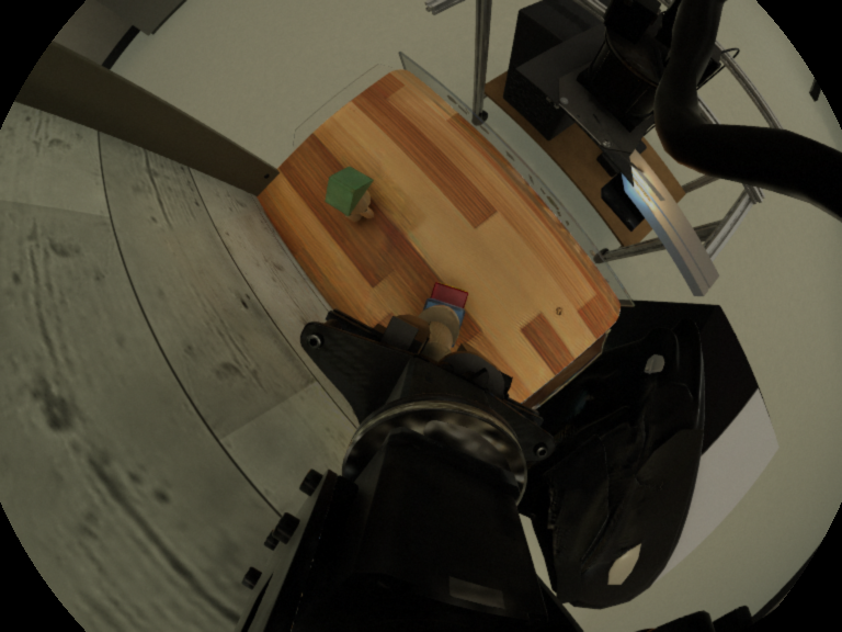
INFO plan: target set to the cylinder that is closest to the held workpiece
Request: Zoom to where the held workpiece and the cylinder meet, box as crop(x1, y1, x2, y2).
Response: crop(350, 280, 480, 410)
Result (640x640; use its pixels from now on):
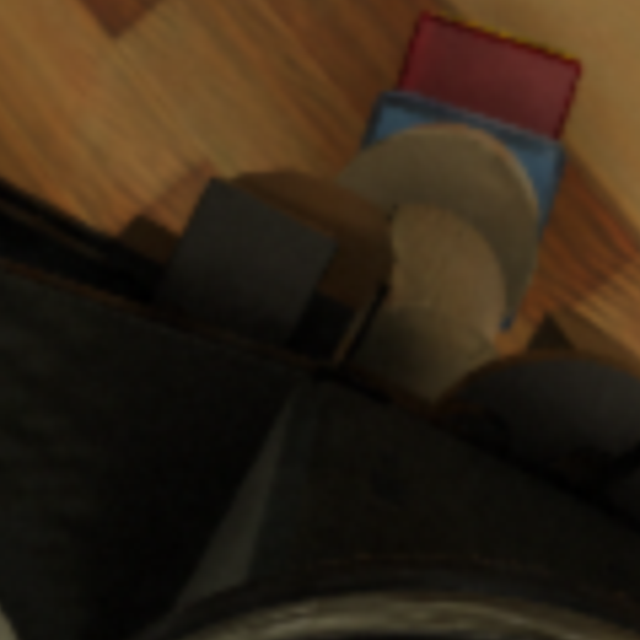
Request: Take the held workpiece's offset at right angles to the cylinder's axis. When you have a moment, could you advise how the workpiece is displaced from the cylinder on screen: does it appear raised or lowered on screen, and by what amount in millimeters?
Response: Lowered, 6.8 mm
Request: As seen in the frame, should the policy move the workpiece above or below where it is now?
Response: Above
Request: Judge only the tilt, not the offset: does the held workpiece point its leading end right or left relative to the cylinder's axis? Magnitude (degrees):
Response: left, 5°
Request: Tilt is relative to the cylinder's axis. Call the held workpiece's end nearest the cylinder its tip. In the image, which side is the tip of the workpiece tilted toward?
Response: Left
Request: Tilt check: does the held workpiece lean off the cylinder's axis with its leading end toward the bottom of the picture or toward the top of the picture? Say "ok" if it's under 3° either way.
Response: up
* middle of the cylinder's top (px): (427, 241)
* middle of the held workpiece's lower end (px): (410, 296)
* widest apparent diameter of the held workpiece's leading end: 188 px
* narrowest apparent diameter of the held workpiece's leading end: 182 px
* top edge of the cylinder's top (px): (427, 128)
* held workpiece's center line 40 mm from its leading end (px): (410, 379)
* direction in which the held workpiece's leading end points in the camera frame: [0.04, -0.14, 0.99]
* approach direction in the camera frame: [0.12, -0.07, 0.99]
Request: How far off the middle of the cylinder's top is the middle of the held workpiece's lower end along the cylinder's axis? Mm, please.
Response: Hard to tell when looking along the axis: about 0 to 21 mm. A side view would settle it.
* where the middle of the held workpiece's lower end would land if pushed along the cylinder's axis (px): (412, 292)
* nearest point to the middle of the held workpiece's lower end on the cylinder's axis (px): (425, 244)
